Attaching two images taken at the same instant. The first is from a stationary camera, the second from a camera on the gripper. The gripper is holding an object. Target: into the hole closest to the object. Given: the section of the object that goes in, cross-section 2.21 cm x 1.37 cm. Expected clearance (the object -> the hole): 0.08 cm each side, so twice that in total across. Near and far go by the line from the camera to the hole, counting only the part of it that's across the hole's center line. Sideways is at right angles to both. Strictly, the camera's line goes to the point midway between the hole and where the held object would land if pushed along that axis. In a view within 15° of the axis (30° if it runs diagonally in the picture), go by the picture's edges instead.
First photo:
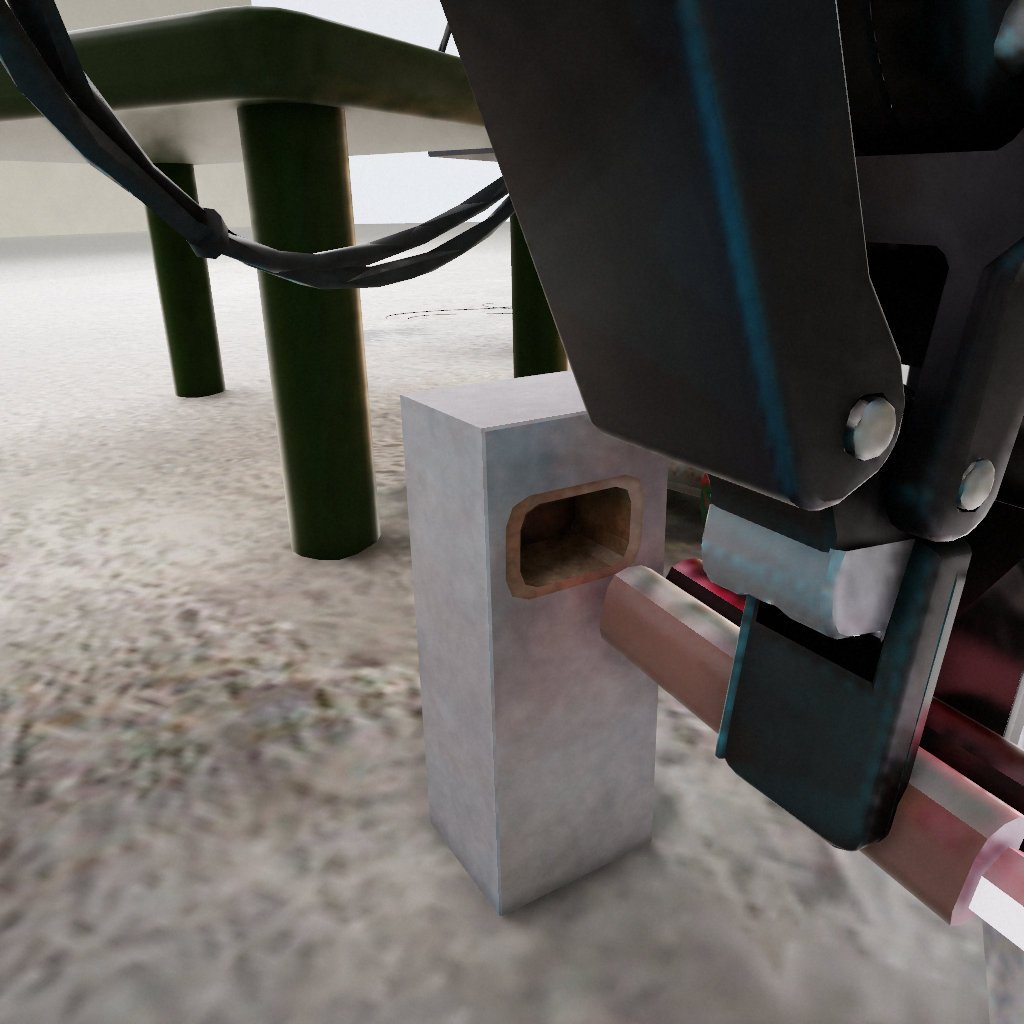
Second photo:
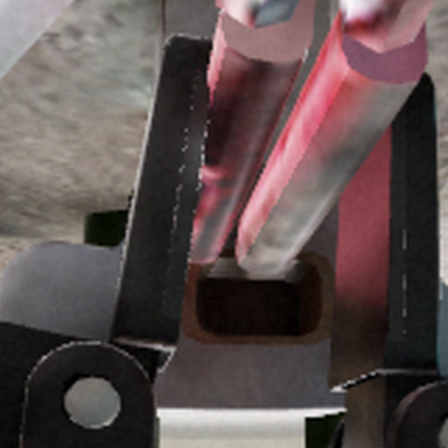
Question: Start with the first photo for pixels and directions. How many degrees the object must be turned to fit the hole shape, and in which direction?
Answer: 7° counterclockwise
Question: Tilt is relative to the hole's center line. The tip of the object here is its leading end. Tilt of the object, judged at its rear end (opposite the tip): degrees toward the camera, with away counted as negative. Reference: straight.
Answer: -2°
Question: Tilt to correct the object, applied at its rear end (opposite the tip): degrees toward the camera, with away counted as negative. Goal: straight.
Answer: 2°
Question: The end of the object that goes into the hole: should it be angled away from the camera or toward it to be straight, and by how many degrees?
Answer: Away from the camera, 2°
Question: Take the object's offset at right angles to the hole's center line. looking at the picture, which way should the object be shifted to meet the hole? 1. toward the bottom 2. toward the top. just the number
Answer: 2
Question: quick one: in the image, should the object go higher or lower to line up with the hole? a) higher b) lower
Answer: a
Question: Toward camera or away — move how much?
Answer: 11 mm toward the camera.
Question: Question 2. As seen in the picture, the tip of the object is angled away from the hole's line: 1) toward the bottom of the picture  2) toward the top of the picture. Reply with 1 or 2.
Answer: 2
